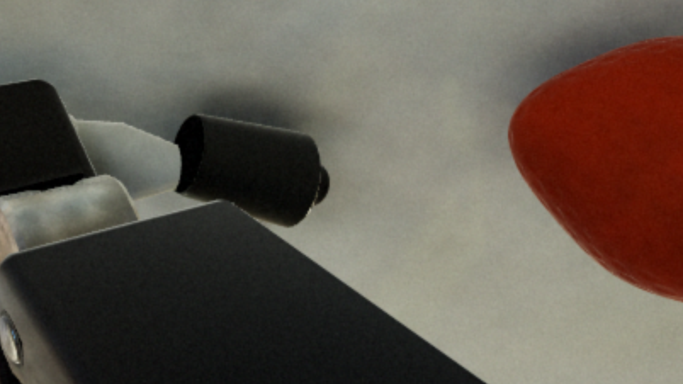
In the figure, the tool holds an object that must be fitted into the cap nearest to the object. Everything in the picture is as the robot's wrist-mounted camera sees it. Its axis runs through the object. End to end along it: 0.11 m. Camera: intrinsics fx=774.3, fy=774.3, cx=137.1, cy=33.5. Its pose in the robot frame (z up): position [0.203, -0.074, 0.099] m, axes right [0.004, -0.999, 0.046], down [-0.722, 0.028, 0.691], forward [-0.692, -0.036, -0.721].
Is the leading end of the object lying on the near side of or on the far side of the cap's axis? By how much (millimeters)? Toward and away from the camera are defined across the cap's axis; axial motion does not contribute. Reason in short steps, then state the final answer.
Leading end at [174, 167], cap at [186, 153]
Gap along the axis ≈ 4.3 mm
Pushed straight in, it lands at [196, 171]
Its miss has a component of 13.3 px to the near side
Scale that way ≈ 2.2 px/mm
Offset = 13.3 / 2.2 = 6.0 mm
=> near side, 6.0 mm
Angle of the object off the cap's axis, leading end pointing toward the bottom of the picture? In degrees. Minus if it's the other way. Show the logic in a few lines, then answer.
Leading end at [174, 167]
10 mm back along its center line: [119, 164]
If it were straight, that would be at [122, 154]
The difference has a component of 9.7 px toward the bottom of the picture
At about 5.79 px/mm, that's 9.7 / 5.79 = 1.7 mm
Its back end leans asin(1.7 / 10) = 10° that way, so its leading end points toward the top of the picture
=> -10
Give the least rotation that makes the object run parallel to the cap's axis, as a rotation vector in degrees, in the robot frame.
[-3, 1, -11]
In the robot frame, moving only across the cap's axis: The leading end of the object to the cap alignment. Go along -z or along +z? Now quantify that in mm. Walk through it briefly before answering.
Move toward the bottom of the picture ≈ -2.8 mm, along [-0.60, 0.26, 0.76]
Move to the far side ≈ 6.0 mm, along [-0.70, 0.30, -0.65]
z: -2.8 × 0.76 + 6.0 × -0.65 = -6.0 mm
=> -z, 6.0 mm
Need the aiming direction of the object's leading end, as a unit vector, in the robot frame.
[-0.21, -0.98, -0.05]
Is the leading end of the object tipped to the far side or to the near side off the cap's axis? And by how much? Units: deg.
near side, 6°
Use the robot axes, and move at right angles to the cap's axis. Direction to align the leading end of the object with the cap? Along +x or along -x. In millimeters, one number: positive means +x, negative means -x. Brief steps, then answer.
Move toward the bottom of the picture ≈ -2.8 mm, along [-0.60, 0.26, 0.76]
Move to the far side ≈ 6.0 mm, along [-0.70, 0.30, -0.65]
x: -2.8 × -0.6 + 6.0 × -0.7 = -2.5 mm
=> -2.5
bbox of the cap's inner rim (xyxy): [169, 115, 204, 192]
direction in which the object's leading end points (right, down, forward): [0.97, 0.09, 0.22]
